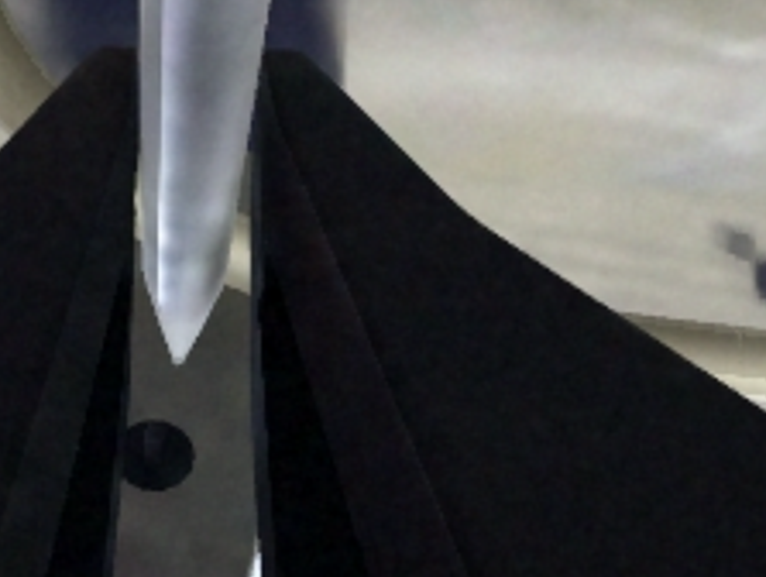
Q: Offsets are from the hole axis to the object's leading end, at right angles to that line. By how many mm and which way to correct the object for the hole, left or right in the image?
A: 1.9 mm left
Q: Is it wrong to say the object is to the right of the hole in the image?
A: No
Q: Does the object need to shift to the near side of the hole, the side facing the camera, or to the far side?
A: near
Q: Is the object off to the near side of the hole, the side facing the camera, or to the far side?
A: far
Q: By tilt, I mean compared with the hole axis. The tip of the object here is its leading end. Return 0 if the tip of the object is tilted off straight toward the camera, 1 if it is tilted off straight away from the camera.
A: 1
